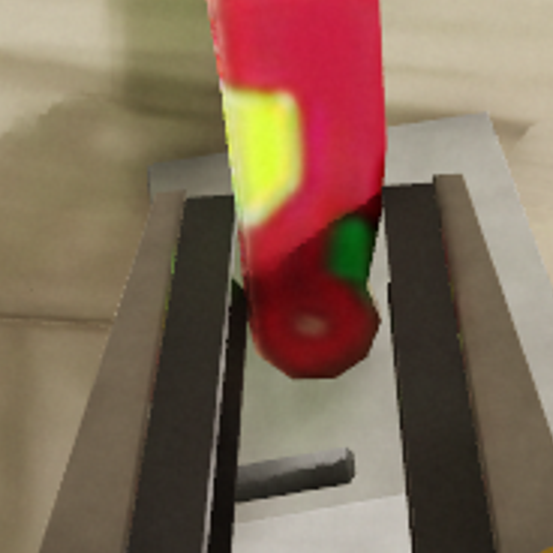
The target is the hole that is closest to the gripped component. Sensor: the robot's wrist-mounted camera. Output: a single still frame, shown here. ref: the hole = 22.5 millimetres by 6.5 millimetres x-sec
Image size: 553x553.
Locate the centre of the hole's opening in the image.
(289, 475)
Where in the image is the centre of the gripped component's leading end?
(318, 374)
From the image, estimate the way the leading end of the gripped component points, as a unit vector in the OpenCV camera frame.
[0.07, 0.91, 0.41]
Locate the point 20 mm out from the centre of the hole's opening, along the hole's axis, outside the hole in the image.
(281, 410)
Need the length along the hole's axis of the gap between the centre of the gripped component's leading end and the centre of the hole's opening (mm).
24.2 mm
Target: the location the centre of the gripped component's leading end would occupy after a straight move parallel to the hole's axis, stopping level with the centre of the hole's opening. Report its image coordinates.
(325, 454)
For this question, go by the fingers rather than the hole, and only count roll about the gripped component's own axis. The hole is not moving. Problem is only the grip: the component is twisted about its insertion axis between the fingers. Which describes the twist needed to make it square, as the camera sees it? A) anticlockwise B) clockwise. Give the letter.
B
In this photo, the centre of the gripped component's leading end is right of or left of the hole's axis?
Right
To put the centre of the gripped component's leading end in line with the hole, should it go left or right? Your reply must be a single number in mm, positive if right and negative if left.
-6.4
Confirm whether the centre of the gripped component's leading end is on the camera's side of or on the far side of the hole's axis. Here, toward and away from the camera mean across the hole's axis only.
Far side
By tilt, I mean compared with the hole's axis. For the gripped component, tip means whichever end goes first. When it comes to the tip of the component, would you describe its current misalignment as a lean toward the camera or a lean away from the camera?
Toward
